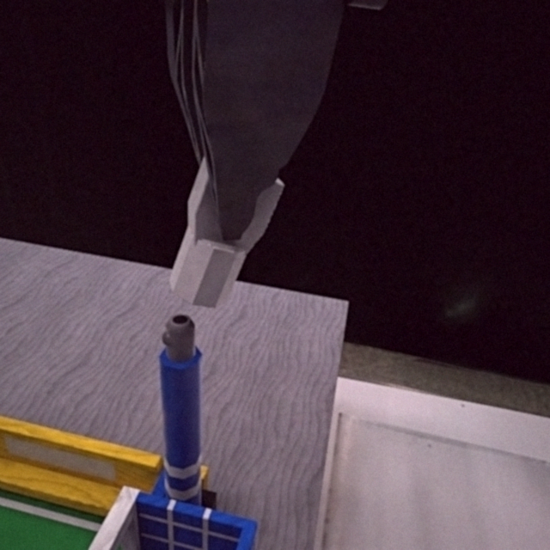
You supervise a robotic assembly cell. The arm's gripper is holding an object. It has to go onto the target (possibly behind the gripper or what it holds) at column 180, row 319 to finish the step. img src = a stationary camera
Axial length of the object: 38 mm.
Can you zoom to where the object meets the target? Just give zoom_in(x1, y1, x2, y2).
zoom_in(150, 220, 290, 360)
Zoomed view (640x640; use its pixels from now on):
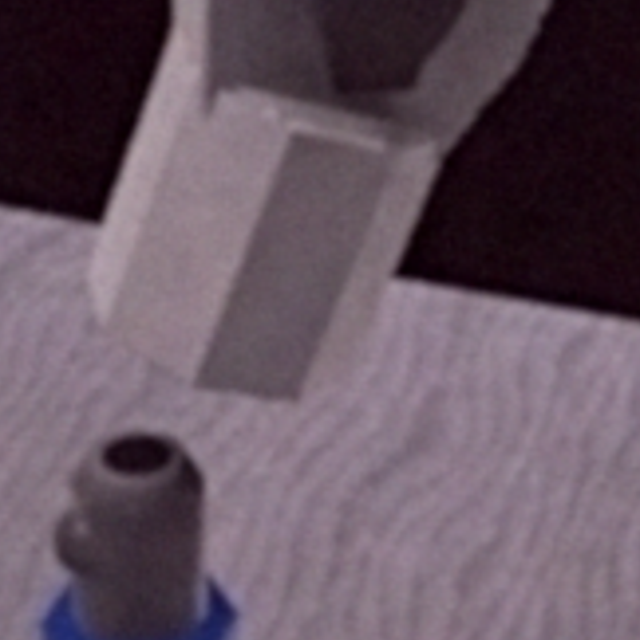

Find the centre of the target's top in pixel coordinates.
(137, 455)

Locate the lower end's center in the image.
(217, 328)

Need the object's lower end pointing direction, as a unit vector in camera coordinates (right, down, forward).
[-0.38, 0.85, 0.37]

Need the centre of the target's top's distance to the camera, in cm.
14.5 cm

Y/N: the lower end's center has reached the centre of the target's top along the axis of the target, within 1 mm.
No

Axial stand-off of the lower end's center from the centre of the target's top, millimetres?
8.8 mm

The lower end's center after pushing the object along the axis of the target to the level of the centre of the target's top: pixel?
(217, 443)

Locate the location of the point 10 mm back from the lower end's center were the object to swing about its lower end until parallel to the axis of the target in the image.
(217, 188)

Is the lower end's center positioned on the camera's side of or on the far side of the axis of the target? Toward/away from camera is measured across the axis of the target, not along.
Far side

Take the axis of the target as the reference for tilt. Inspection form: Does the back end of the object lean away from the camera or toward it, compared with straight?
The back end leans 4° away from the camera.

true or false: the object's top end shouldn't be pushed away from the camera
true

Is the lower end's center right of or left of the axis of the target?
Right

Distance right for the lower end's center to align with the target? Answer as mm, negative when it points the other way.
-5.0

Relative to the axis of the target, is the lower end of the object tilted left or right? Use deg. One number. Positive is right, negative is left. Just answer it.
-19

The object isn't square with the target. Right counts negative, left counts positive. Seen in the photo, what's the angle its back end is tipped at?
-19°
